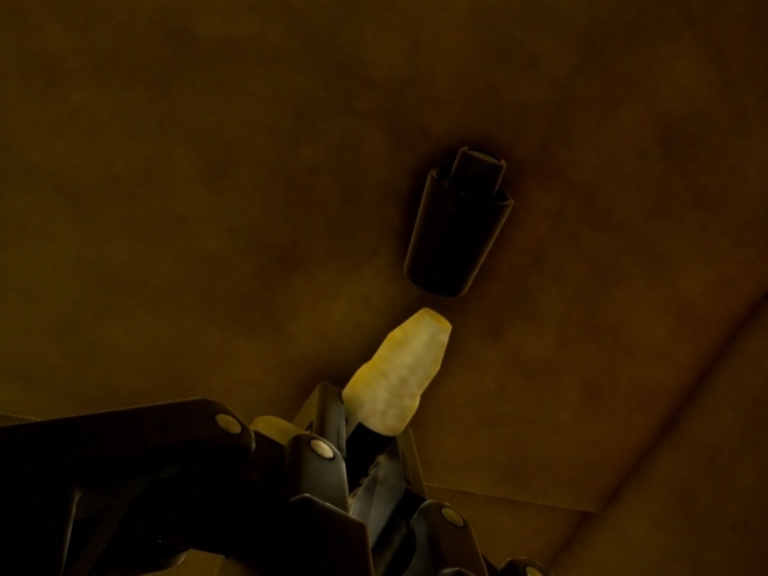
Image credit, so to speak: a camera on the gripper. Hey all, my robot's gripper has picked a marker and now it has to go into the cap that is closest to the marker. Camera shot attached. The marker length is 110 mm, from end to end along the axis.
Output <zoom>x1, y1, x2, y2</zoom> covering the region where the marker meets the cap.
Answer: <zoom>290, 220, 580, 510</zoom>
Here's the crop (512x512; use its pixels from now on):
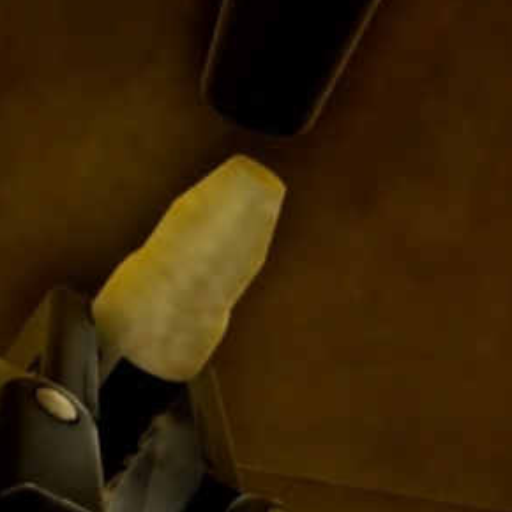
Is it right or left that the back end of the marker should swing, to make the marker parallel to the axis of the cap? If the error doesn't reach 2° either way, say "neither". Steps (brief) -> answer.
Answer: Leading end at x=260, y=172
30 mm back along its center line: x=139, y=345
If it were straight, that would be at x=189, y=345
The difference has a component of 45.8 px left
At about 7.12 px/mm, that's 45.8 / 7.12 = 6.4 mm
Its back end leans asin(6.4 / 30) = 12° that way, so its leading end points right
Answer: Right
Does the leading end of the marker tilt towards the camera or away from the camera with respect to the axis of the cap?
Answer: Away
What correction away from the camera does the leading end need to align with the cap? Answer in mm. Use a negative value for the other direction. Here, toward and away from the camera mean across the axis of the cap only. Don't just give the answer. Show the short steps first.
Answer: Leading end at x=260, y=172, cap at x=256, y=103
Gap along the axis ≈ 7.8 mm
Pushed straight in, it lands at x=280, y=122
Its miss has a component of 8.6 px towards the camera
Scale that way ≈ 3.14 px/mm
Offset = 8.6 / 3.14 = 2.7 mm
Answer: +2.7
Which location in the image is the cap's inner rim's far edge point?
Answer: x=265, y=84
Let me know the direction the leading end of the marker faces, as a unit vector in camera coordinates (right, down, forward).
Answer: [0.53, -0.81, -0.25]
